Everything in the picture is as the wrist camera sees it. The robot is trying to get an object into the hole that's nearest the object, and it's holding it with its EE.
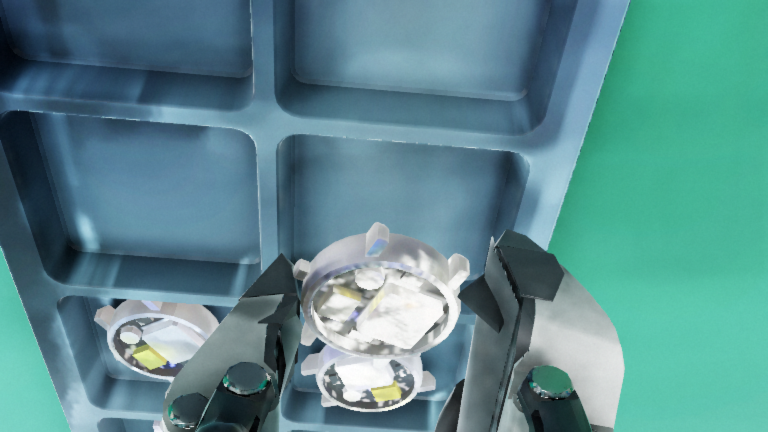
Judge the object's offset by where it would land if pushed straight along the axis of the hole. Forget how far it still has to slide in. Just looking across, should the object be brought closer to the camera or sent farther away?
farther away
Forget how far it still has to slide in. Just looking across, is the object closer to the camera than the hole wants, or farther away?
closer
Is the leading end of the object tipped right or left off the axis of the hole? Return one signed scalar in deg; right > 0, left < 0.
0
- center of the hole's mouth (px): (394, 234)
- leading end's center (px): (381, 282)
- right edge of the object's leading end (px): (456, 284)
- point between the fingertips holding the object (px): (381, 293)
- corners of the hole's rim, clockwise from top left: (277, 132), (533, 153), (487, 315), (280, 300)
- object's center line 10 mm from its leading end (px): (380, 315)
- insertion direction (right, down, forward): [0.02, -0.67, 0.74]
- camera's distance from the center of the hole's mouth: 19.6 cm
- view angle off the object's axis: 49°
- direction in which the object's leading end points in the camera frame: [0.03, -0.69, 0.73]
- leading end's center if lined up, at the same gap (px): (392, 304)
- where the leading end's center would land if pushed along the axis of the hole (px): (383, 212)
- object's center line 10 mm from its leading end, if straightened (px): (380, 314)
